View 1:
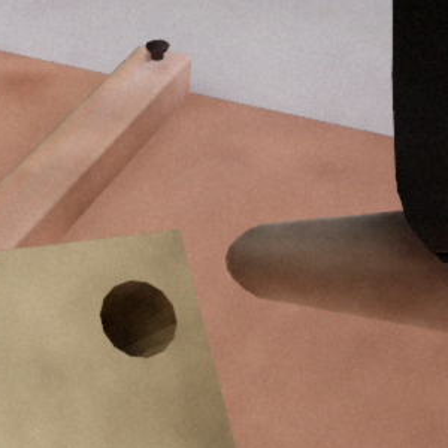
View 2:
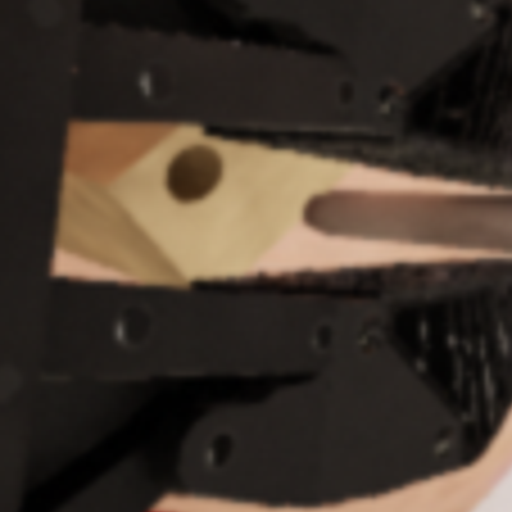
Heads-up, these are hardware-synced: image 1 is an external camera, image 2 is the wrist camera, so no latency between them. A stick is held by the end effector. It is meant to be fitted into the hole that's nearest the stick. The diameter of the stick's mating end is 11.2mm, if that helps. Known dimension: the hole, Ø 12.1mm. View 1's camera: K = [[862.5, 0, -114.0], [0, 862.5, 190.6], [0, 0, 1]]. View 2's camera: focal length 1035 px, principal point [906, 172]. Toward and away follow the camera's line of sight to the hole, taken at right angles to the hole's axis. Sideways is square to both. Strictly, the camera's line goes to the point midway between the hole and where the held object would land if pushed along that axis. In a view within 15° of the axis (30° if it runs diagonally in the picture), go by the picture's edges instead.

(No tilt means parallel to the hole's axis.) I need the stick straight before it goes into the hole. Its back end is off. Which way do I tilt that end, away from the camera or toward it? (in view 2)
Toward the camera.
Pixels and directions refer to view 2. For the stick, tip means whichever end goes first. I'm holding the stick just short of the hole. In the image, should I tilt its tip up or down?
Up
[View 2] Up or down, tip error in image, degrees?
Down 14.7°
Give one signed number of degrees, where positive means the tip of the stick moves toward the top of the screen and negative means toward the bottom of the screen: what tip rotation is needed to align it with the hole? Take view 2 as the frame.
14.7
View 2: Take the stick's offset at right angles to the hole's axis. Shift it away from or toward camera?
Away
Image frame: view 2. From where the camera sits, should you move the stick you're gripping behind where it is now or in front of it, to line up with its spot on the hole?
Behind
